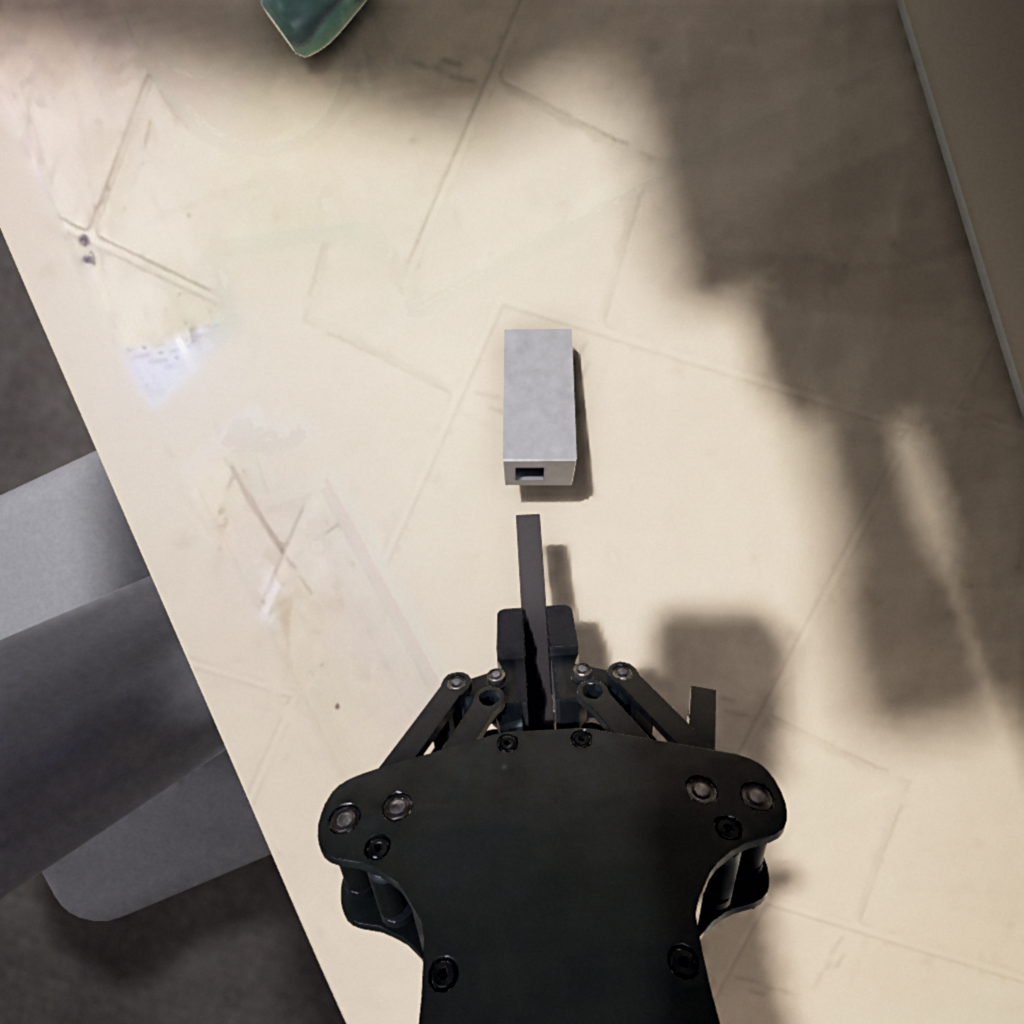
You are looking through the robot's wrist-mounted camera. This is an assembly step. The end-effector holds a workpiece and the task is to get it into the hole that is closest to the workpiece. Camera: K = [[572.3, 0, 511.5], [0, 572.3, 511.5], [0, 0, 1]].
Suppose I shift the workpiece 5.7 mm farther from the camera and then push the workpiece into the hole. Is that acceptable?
Not yet. Swing the workpiece's back end 2° left and 6° closer to the camera, pivoting on its leading end. Turn it 2° clockwise, as seen from its back end. Then make that move, and push it straight in.
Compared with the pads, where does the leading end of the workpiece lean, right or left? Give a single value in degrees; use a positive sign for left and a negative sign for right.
-1
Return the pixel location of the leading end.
[528, 517]
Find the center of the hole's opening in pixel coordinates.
[529, 474]
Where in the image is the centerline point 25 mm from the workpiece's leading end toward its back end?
[532, 595]
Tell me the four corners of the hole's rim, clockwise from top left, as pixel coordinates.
[514, 467], [544, 467], [543, 480], [515, 480]
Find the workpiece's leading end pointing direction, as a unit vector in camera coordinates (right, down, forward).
[-0.04, -0.97, 0.25]
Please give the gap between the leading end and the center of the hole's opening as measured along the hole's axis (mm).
17.8
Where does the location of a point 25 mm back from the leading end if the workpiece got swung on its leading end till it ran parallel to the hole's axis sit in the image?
[528, 593]
